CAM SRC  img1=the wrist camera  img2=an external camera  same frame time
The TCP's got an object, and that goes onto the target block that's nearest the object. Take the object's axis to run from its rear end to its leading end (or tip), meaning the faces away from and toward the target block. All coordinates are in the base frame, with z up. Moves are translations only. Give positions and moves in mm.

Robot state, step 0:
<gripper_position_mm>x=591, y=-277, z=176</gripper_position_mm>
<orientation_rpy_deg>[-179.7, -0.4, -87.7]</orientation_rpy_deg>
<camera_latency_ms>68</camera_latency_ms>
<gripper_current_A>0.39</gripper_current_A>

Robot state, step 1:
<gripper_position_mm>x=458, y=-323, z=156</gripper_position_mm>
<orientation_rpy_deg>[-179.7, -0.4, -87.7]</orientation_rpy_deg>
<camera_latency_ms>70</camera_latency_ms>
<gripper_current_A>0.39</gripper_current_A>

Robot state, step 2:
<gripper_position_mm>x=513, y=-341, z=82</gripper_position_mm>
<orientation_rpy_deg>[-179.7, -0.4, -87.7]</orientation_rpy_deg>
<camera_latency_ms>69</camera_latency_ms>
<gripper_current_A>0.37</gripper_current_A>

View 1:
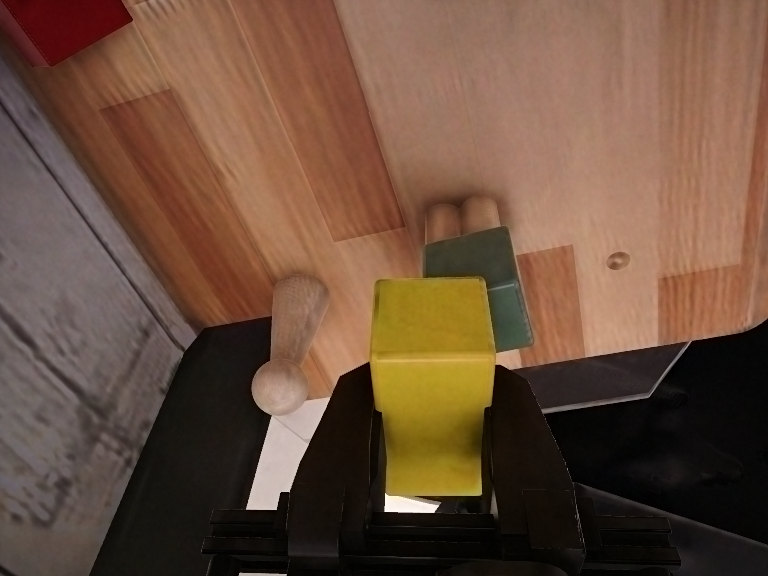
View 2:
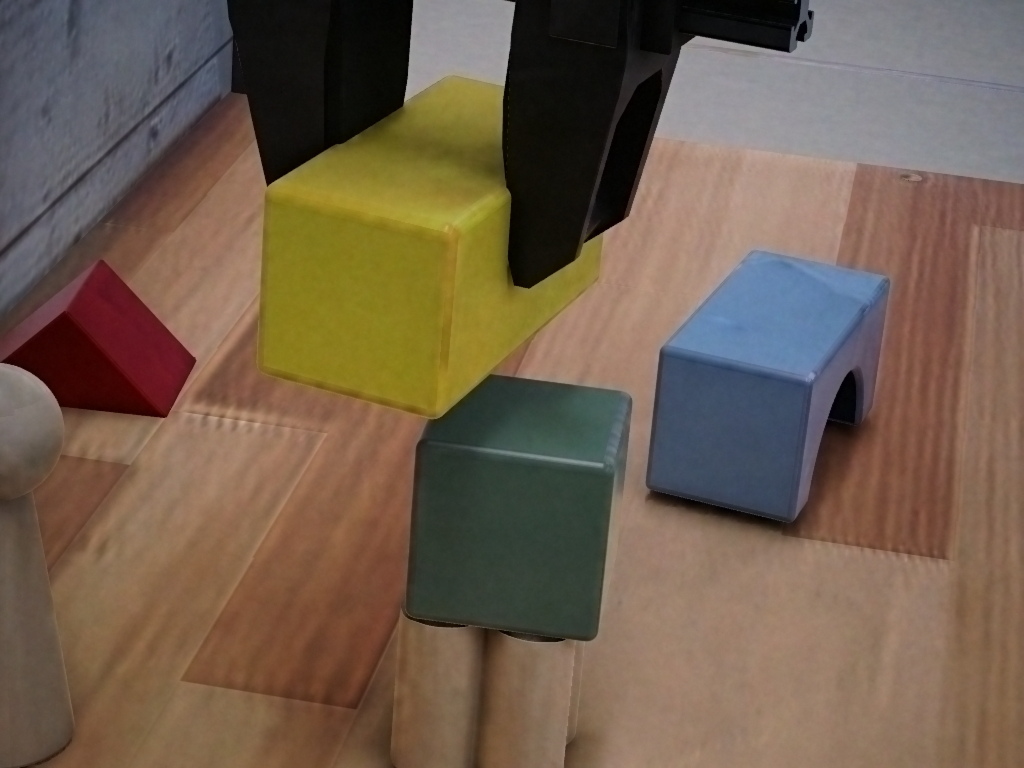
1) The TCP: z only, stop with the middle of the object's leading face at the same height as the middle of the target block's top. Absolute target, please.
x=513, y=-341, z=71
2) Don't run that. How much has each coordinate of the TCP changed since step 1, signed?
x=55, y=-18, z=-74
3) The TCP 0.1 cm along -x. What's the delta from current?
x=-1, y=0, z=0
